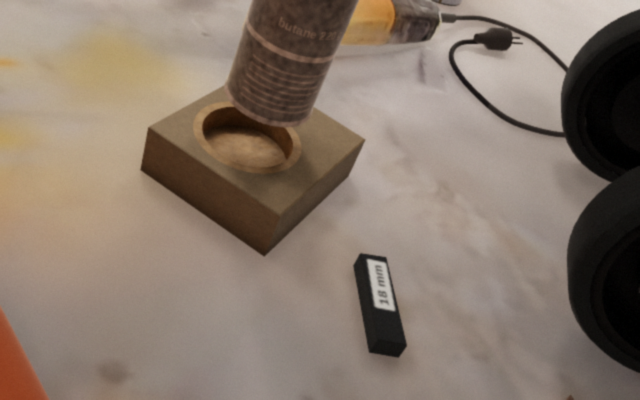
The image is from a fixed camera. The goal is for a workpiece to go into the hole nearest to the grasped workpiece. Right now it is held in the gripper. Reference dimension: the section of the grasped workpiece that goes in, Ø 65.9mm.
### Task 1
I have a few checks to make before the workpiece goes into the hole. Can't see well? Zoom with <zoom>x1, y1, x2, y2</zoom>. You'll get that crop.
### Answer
<zoom>160, 0, 400, 240</zoom>
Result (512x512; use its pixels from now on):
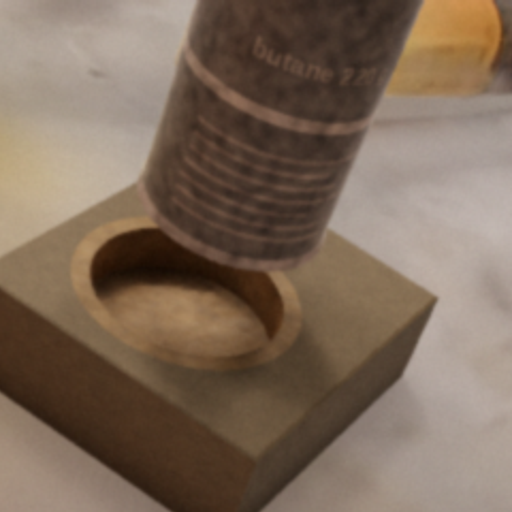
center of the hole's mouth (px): (188, 289)
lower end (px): (231, 210)
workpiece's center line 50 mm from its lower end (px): (278, 84)
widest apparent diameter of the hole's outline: 200 px
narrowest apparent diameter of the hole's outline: 118 px
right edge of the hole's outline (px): (283, 320)
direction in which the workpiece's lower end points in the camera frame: [-0.35, 0.70, 0.63]
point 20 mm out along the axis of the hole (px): (202, 244)
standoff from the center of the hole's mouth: 35.5 mm
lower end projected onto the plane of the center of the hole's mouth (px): (205, 290)

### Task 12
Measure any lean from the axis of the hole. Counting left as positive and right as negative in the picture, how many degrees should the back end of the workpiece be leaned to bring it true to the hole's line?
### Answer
2°
